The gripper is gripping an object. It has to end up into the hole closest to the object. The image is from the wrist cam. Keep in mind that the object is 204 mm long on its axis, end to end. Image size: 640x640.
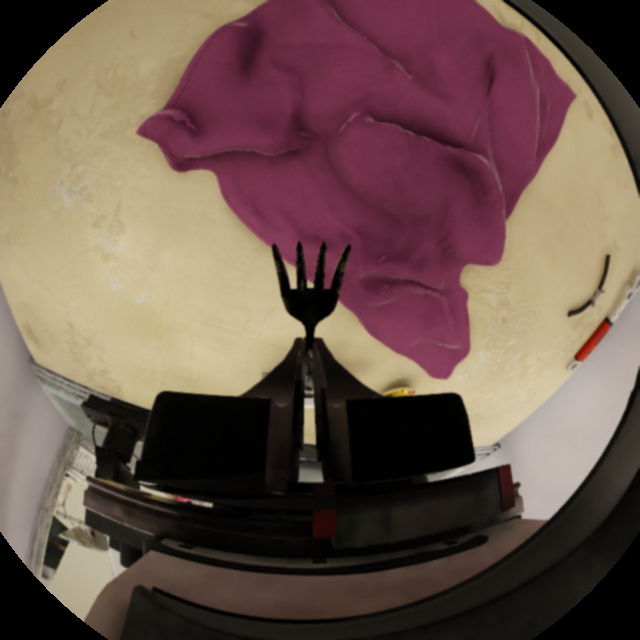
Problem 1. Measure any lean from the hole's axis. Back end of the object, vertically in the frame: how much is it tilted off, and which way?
4°, up
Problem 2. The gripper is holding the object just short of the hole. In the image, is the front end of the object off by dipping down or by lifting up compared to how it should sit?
down
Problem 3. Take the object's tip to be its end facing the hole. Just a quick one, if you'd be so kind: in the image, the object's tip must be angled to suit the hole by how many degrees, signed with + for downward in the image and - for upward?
-4°
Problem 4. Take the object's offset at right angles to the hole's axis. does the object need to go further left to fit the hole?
yes
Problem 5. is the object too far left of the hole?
no
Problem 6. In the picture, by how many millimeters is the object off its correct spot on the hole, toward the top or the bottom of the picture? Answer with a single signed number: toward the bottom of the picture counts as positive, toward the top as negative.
-5 mm
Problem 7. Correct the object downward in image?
Yes
